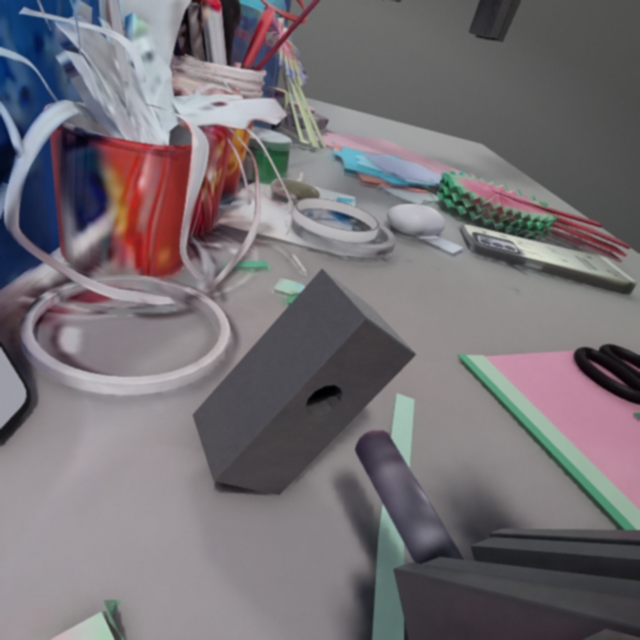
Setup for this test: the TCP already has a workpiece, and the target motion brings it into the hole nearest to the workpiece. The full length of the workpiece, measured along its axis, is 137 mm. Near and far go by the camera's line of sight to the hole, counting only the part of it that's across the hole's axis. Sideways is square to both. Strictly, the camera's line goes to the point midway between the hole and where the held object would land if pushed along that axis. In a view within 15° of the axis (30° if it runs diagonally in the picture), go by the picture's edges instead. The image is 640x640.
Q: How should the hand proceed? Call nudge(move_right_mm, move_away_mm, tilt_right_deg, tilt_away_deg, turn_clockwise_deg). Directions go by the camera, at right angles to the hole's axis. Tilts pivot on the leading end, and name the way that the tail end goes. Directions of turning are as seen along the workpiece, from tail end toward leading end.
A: nudge(-5.4, -3.6, 5, -4, 0)
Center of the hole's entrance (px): (324, 400)
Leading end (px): (369, 437)
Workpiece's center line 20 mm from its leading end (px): (403, 498)
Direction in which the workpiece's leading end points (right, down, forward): [-0.38, -0.64, 0.67]
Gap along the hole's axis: 18 mm
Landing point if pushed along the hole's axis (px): (342, 397)
